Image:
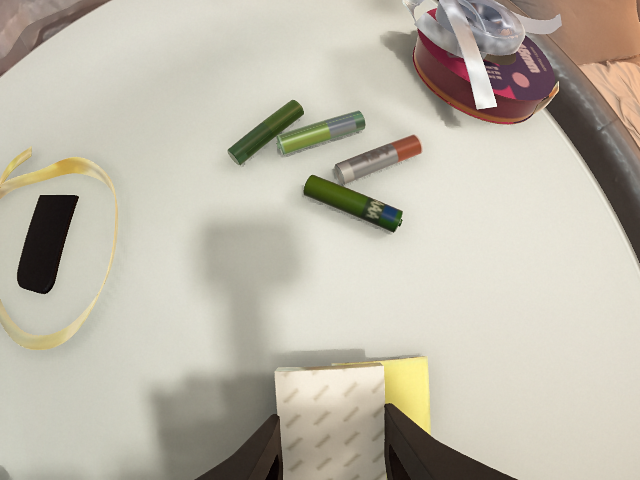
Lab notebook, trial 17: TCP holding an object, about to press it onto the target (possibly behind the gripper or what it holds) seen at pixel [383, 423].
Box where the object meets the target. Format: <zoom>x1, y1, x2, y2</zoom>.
<zoom>100, 110, 470, 480</zoom>
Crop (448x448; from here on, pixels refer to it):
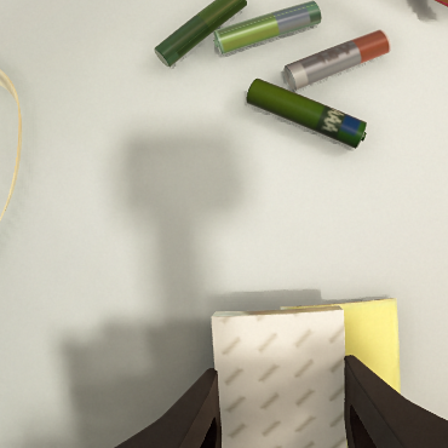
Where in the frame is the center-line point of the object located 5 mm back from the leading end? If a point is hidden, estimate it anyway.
(281, 394)
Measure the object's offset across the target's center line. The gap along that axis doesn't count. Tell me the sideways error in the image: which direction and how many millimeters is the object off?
Left, 19 mm
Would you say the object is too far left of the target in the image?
Yes
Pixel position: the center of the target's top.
(342, 379)
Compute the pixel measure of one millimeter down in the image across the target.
2.9
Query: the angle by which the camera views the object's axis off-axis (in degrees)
22°
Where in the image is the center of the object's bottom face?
(281, 388)
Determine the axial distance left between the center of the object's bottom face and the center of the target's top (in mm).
8 mm
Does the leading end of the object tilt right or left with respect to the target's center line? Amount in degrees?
0°
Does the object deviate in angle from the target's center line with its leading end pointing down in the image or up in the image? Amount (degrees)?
Up, 7°
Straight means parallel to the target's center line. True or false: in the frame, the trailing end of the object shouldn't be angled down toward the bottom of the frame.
True
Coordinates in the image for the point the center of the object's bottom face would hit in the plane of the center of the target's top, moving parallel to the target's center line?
(281, 382)
